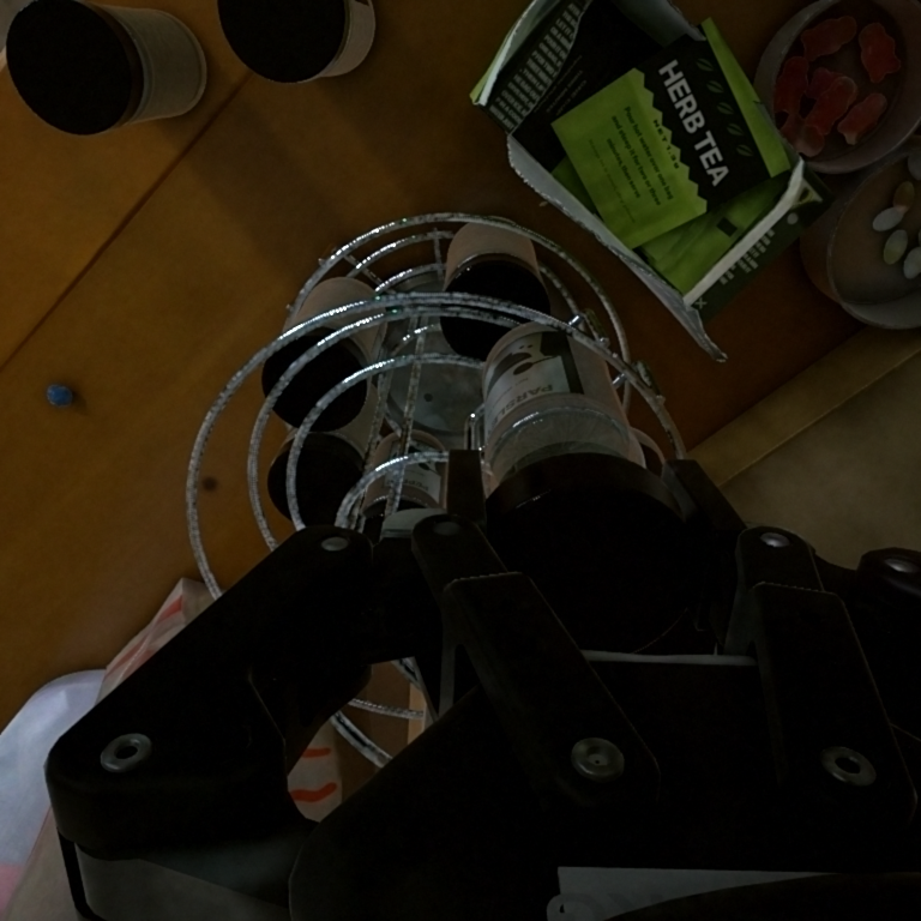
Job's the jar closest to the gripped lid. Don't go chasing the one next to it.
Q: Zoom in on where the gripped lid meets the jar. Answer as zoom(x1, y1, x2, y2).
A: zoom(390, 290, 830, 730)
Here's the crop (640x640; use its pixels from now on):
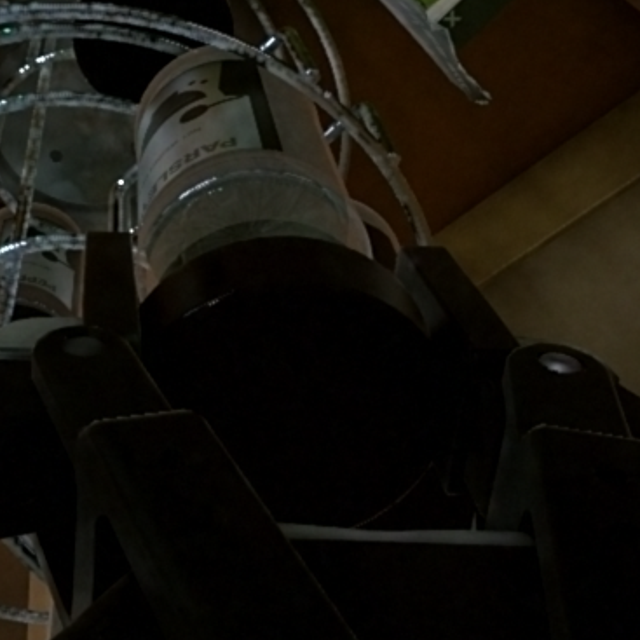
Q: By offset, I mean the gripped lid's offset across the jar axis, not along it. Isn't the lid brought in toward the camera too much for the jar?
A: Yes
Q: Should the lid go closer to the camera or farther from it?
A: Farther
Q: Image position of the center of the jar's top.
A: [254, 279]
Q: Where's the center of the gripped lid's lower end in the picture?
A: [272, 369]
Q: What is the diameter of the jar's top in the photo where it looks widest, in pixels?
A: 237 px
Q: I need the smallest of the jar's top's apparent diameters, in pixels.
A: 201 px
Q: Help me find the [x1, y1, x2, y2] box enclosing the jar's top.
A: [136, 171, 372, 375]
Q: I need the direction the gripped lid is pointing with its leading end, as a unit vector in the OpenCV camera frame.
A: [0.02, -0.49, 0.87]
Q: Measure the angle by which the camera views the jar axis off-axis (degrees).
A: 31°
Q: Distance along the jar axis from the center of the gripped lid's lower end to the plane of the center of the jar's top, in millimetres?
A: 44.6 mm
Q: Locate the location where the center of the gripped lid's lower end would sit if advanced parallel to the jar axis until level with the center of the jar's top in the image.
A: [244, 226]
